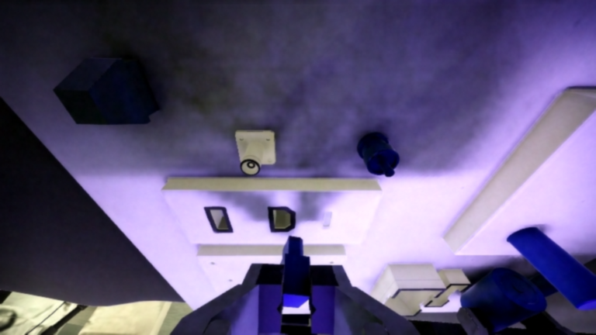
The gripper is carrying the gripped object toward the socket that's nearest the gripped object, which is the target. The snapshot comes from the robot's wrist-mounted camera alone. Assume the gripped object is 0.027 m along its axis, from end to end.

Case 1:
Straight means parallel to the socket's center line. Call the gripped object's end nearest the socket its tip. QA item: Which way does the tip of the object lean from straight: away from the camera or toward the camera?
The tip leans 6° toward the camera.
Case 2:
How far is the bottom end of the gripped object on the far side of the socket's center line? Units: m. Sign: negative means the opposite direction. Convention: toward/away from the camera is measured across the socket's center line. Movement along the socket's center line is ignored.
0.0044
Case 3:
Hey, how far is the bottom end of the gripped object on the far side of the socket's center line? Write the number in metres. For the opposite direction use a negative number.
0.0044
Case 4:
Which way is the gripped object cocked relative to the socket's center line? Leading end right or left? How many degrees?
1 degree right
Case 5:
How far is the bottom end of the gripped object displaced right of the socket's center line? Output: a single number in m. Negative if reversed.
0.0067
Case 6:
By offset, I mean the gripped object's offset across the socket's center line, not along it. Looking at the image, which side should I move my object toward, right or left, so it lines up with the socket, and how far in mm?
Left, 6.7 mm
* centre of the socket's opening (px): (282, 220)
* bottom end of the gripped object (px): (292, 243)
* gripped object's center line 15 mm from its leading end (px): (292, 273)
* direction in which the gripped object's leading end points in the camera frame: [0.01, -0.67, 0.74]
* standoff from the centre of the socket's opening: 0.0124 m
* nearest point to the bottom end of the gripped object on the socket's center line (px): (280, 239)
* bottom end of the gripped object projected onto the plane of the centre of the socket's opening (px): (293, 225)
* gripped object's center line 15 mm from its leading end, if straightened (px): (292, 271)
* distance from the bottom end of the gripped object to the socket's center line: 0.0080 m
